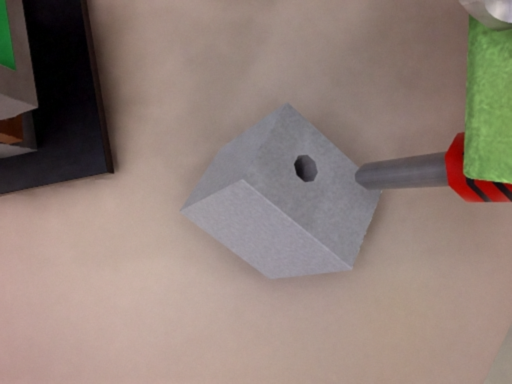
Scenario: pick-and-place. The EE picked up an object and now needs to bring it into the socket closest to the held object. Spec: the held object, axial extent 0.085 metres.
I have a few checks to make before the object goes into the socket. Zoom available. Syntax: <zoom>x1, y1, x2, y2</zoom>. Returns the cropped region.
<zoom>262, 30, 512, 280</zoom>
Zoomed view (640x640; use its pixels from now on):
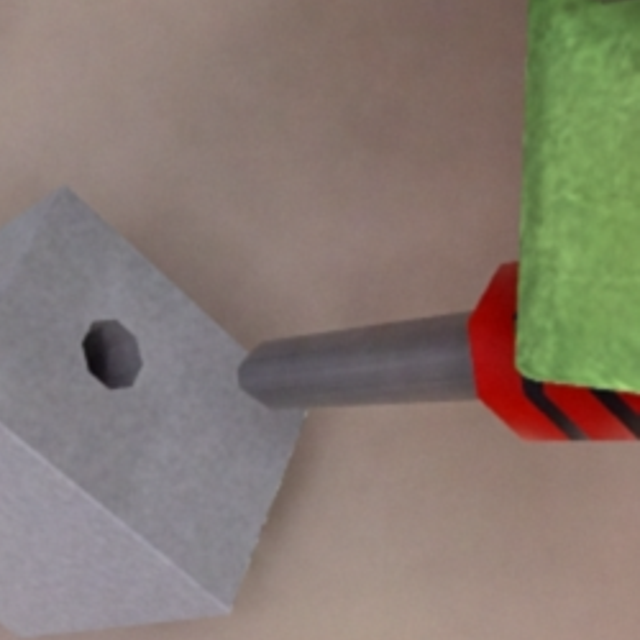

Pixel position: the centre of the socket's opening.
[112, 354]

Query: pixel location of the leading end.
[254, 376]

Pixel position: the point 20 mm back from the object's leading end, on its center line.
[368, 364]

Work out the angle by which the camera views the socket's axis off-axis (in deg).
41

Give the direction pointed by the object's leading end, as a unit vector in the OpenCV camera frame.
[-0.36, 0.02, 0.93]

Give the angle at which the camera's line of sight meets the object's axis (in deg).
35

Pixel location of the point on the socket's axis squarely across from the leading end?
[205, 312]

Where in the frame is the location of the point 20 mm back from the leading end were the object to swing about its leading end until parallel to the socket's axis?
[390, 327]

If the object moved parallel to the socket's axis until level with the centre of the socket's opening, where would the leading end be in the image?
[157, 410]

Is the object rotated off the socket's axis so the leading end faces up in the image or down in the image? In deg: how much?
8° up

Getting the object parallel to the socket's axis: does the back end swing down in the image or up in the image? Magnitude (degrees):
8° up

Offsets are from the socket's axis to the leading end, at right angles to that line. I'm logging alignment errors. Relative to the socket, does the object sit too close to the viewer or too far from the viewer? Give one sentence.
It sits too far from the viewer.

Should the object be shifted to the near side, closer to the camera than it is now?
Yes

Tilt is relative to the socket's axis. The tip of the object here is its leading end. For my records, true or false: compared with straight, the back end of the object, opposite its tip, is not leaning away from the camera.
True

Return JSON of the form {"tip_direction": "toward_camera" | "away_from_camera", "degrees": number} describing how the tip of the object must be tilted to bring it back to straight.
{"tip_direction": "toward_camera", "degrees": 14}
